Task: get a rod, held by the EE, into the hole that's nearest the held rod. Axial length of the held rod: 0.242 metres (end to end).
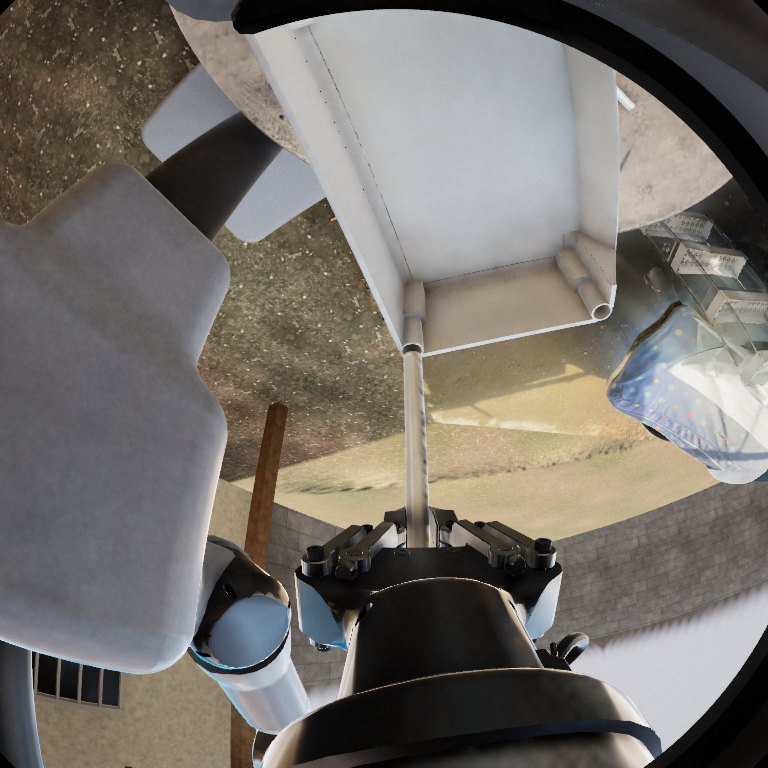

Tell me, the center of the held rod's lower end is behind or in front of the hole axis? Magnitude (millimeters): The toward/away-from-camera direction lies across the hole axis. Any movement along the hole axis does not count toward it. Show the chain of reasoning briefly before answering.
Leading end at (412,356), hole at (412,350)
Gap along the axis ≈ 2.6 mm
Pushed straight in, it lands at (412,354)
Its miss has a component of 3.3 px away from the viewer
Scale that way ≈ 0.86 px/mm
Offset = 3.3 / 0.86 = 3.8 mm
Answer: behind, 3.8 mm
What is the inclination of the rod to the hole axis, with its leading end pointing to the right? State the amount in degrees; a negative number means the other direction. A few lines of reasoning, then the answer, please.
Leading end at (412,356)
50 mm back along its center line: (414,413)
If it were straight, that would be at (415,410)
The difference has a component of 0.9 px to the left
At about 1.43 px/mm, that's 0.9 / 1.43 = 0.6 mm
Its tail end leans asin(0.6 / 50) = 1° that way, so its leading end points to the right
Answer: 1
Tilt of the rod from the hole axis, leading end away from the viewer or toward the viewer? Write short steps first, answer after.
If it were straight, the rod would be seen about 49° from end-on
It's seen about 52° from end-on
Its tail end leans 52 - 49 = 3° away from the viewer, so its leading end points toward the viewer
Answer: toward
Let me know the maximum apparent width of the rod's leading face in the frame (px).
18 px
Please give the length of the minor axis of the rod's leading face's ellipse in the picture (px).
11 px
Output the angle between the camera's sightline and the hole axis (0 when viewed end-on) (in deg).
48 degrees
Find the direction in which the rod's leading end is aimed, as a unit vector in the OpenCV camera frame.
[0.01, -0.83, 0.55]
